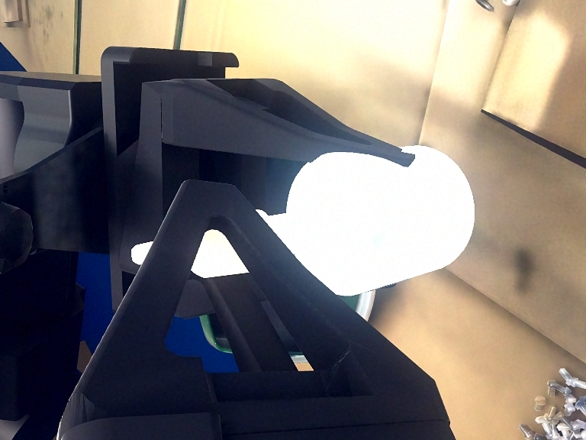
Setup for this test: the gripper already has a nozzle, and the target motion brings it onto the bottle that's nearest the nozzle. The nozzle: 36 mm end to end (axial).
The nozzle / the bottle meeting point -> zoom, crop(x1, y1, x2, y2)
crop(90, 110, 350, 370)
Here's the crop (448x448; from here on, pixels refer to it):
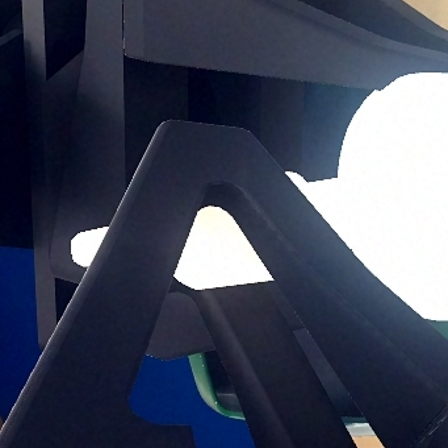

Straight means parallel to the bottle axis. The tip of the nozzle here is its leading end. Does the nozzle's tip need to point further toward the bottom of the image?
No

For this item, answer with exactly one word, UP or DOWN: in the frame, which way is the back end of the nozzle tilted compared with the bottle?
UP

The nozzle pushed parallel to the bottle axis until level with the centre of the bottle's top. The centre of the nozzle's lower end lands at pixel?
(311, 220)

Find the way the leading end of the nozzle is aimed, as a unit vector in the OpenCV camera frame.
[0.84, -0.09, 0.53]

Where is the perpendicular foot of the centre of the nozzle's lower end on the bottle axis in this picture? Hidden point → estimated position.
(286, 224)

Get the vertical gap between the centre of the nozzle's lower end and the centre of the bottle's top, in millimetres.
3.5 mm

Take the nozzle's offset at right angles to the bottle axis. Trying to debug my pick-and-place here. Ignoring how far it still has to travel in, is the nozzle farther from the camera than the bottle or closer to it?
Closer

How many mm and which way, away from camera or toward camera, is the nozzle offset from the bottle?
2.4 mm toward the camera.

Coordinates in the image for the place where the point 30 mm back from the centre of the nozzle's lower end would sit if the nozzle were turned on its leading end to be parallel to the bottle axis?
(122, 257)

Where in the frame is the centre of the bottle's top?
(303, 221)

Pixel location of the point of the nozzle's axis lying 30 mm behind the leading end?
(114, 246)

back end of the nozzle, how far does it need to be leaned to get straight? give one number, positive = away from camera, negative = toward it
-4°

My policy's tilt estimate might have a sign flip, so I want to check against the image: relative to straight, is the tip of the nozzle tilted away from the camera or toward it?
The tip is tilted toward the camera.

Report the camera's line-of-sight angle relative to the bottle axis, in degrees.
56 deg

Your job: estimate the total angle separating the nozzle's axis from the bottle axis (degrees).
6 deg
